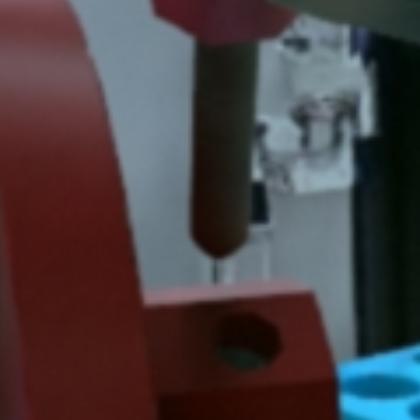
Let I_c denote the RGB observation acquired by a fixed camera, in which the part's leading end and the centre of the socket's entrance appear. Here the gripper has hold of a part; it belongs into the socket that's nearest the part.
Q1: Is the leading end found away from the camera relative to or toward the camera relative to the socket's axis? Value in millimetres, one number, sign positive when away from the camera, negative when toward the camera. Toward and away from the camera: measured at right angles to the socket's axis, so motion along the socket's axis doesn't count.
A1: 8.5
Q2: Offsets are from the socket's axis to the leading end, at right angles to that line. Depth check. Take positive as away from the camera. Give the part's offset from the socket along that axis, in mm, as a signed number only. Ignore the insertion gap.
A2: +8.5
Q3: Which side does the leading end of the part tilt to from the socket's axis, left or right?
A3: Right
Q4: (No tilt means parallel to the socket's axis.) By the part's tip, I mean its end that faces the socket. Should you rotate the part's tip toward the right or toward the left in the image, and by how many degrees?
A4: Toward the left, 4°
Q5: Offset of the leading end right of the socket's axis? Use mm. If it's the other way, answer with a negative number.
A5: -3.6
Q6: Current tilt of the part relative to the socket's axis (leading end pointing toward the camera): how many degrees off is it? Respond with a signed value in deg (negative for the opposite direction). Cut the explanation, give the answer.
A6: -1
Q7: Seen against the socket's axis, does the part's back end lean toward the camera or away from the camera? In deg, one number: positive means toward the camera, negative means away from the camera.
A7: 1
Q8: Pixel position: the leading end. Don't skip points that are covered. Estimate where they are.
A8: (218, 245)
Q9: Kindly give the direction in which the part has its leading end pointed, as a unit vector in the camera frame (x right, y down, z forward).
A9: [-0.06, 0.57, 0.82]
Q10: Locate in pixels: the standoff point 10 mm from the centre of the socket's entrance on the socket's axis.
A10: (260, 266)
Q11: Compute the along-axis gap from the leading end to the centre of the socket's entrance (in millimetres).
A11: 1.3
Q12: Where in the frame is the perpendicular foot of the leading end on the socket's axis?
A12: (248, 332)
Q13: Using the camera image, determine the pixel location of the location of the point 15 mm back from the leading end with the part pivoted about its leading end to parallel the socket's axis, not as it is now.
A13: (238, 126)
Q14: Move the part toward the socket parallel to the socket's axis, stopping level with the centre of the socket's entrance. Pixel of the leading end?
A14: (217, 255)
